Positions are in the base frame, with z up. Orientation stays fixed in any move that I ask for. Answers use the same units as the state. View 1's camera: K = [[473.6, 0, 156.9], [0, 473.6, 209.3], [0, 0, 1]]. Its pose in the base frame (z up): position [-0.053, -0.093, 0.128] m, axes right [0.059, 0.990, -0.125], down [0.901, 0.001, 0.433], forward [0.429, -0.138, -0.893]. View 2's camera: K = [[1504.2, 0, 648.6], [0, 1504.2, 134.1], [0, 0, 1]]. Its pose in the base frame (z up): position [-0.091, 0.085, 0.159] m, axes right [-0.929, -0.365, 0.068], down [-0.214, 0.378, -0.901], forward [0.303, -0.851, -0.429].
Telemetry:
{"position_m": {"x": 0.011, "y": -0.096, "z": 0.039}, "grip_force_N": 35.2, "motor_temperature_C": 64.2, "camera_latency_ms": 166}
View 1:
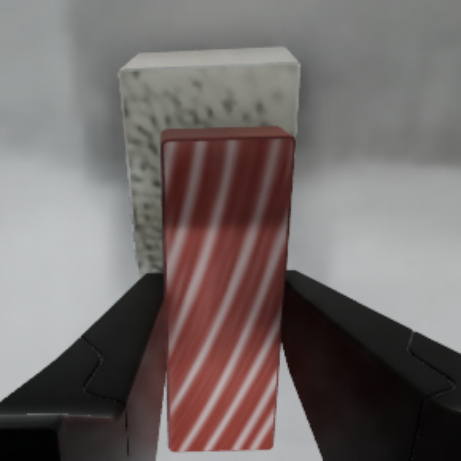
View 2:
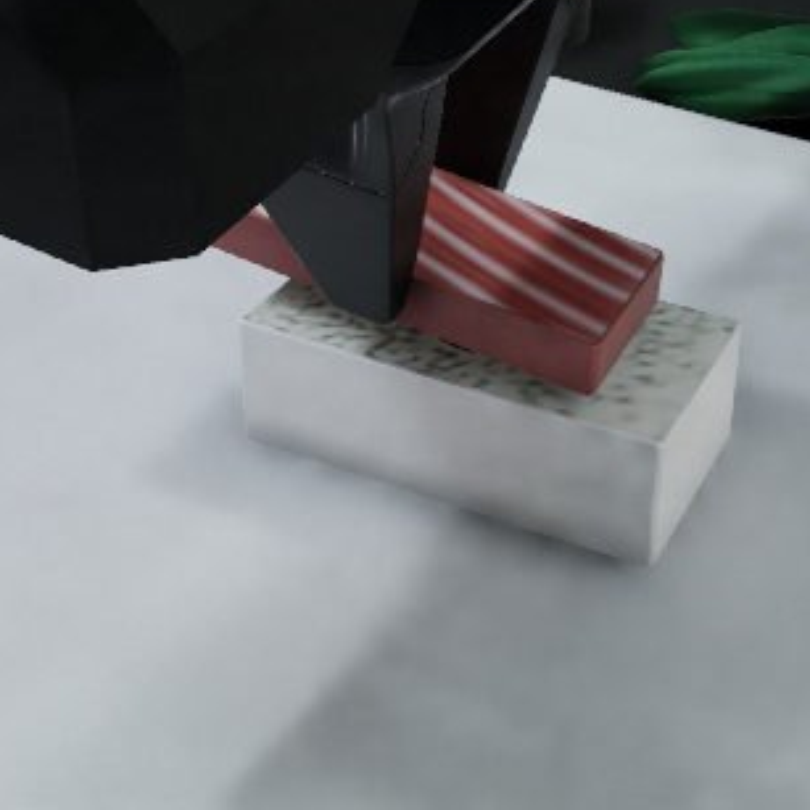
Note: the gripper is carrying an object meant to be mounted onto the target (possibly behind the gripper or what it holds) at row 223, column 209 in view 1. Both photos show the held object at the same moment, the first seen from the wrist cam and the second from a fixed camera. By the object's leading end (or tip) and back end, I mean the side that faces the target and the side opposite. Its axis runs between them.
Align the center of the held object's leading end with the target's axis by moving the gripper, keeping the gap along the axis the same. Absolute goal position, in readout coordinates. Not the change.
{"x": -0.003, "y": -0.098, "z": 0.039}
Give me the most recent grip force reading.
35.2 N
